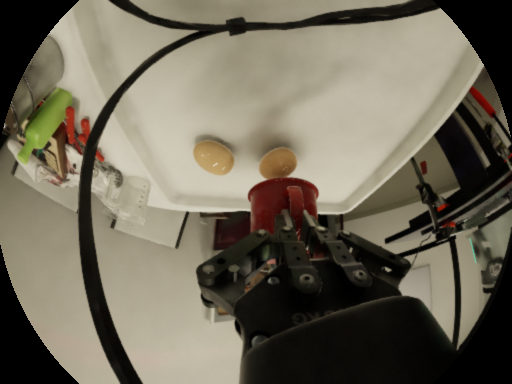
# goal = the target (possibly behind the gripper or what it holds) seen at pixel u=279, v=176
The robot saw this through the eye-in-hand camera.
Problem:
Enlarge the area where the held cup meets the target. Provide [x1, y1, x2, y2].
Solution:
[220, 140, 330, 250]
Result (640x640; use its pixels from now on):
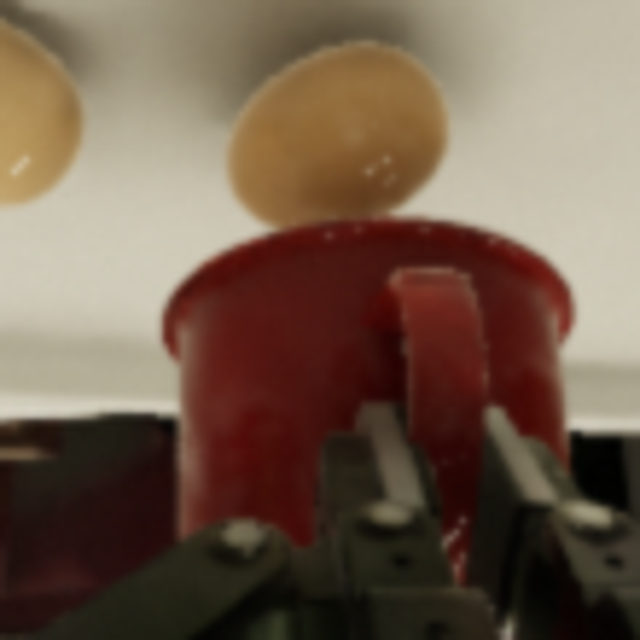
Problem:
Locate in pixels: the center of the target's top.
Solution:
(347, 211)
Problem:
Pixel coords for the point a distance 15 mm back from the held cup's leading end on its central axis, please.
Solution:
(369, 383)
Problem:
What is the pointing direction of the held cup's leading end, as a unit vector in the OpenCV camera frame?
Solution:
[0.02, -0.88, 0.48]
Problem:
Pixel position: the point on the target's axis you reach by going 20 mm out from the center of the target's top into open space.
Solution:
(351, 284)
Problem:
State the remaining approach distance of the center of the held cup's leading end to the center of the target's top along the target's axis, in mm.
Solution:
31 mm
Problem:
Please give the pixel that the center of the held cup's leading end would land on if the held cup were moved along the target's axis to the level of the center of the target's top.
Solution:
(360, 206)
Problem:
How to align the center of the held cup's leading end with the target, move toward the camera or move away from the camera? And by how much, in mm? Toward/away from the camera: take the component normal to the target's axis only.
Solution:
Hard to tell from this view: somewhere between 2 mm toward and 10 mm away. I'd look again from closer, or from another side.
